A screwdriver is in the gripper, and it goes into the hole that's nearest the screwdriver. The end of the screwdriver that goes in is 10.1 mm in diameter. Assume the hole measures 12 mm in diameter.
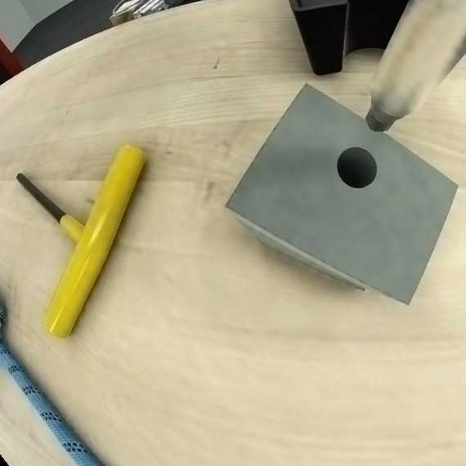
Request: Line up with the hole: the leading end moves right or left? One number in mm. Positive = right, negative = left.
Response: 3

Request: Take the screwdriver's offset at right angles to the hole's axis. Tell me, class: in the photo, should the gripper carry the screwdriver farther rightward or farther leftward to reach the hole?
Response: It should carry it farther rightward.

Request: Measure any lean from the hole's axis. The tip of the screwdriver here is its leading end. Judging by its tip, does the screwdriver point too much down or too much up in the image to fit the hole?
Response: down

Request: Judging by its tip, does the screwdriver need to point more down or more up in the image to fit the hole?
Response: up

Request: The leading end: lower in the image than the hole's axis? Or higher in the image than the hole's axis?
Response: Higher

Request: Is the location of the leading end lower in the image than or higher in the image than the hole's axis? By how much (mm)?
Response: Higher, 5 mm

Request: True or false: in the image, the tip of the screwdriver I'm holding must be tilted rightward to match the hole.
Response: False

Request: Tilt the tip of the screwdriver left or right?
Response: Left
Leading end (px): (374, 126)
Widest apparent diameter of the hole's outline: 42 px
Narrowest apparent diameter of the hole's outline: 38 px
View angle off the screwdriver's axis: 30°

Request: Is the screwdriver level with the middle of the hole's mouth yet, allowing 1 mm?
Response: No
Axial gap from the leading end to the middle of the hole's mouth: 19 mm
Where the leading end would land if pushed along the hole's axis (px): (347, 150)
